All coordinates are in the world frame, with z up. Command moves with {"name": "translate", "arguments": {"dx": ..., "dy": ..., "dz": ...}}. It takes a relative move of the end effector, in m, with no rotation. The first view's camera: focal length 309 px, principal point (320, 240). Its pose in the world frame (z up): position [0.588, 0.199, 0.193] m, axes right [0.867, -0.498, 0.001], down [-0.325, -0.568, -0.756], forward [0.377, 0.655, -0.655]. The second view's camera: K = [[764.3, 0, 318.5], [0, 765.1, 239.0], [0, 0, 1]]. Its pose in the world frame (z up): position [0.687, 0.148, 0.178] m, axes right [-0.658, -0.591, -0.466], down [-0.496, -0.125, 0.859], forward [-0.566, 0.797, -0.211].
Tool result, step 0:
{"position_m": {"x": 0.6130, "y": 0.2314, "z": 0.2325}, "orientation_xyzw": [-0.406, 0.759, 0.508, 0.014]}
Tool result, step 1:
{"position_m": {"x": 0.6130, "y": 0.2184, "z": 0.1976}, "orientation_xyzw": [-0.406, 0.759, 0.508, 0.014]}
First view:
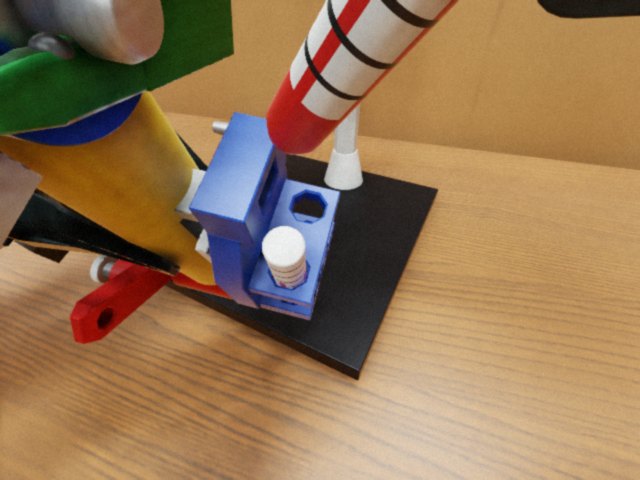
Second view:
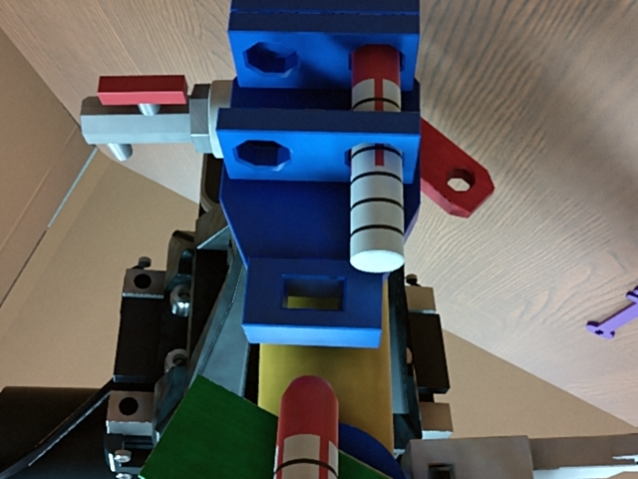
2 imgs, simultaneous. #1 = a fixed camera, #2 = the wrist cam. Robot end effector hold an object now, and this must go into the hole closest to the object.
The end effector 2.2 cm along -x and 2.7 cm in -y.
{"name": "translate", "arguments": {"dx": -0.0220, "dy": -0.0270, "dz": 0.0000}}
